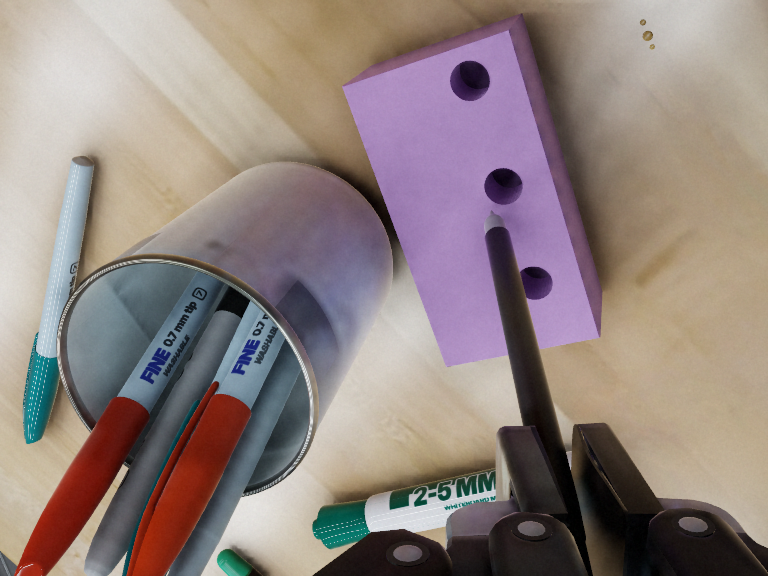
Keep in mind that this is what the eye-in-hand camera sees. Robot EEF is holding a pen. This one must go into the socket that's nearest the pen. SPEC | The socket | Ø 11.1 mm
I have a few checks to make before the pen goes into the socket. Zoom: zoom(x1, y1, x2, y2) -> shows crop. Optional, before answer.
zoom(410, 150, 540, 280)
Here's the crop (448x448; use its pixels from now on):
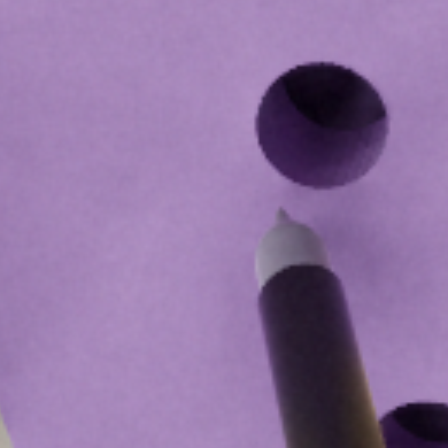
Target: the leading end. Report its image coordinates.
(280, 210)
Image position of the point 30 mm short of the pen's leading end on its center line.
(325, 403)
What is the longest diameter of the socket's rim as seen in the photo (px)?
133 px
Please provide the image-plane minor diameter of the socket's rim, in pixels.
125 px
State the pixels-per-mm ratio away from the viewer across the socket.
11.4
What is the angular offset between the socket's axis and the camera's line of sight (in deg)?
19 degrees
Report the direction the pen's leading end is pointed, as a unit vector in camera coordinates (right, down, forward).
[-0.01, -0.57, 0.82]
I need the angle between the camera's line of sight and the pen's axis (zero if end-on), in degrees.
30 degrees
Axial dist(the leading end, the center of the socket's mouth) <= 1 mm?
yes
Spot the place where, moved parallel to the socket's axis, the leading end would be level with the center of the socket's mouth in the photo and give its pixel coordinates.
(281, 207)
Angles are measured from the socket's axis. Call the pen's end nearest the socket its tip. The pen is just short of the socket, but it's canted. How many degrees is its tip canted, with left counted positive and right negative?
+17°
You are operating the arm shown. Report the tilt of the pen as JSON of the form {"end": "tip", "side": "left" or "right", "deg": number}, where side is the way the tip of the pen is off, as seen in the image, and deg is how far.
{"end": "tip", "side": "left", "deg": 17}
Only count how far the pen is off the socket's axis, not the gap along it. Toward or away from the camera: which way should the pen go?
Toward the camera
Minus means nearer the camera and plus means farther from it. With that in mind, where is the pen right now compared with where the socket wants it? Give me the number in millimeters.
+8.1 mm
